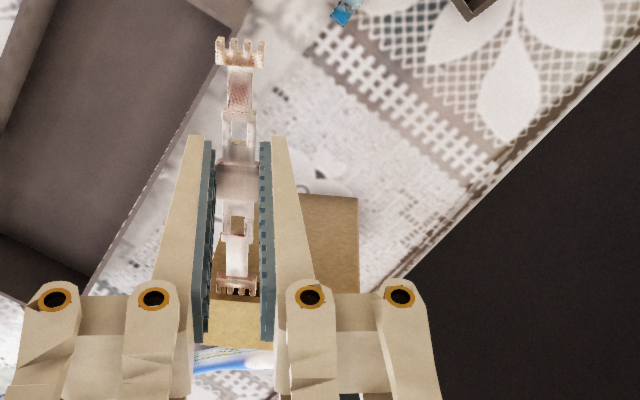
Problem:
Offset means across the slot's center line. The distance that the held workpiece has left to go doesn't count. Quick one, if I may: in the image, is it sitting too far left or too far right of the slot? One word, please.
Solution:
left
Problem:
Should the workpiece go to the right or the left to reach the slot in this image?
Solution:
The right
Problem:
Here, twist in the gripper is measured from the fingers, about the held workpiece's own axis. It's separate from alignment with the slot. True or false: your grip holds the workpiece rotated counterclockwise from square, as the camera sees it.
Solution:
False
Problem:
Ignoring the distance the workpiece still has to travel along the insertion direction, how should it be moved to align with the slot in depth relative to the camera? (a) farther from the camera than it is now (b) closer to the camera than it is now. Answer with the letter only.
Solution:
a
